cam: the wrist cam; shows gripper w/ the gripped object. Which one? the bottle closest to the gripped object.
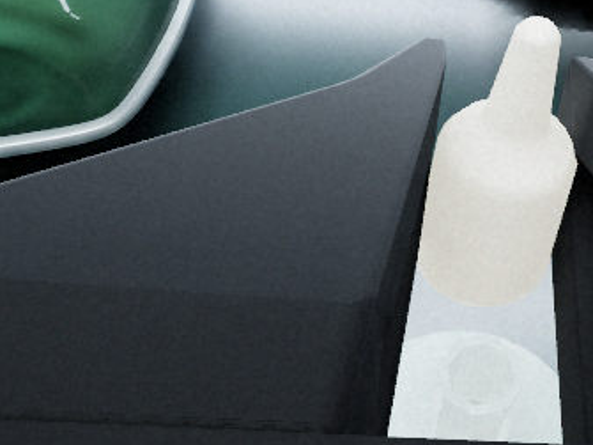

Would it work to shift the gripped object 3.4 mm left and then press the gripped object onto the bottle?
Not yet. That move goes the wrong way. Shift the gripped object 3.4 mm right. Then slide it straight on.
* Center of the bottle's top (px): [480, 373]
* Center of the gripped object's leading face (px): [482, 249]
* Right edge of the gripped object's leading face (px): [548, 264]
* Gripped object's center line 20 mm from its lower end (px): [506, 137]
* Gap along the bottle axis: 28.9 mm
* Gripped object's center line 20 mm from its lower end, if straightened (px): [505, 140]
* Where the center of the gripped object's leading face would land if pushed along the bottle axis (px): [458, 368]
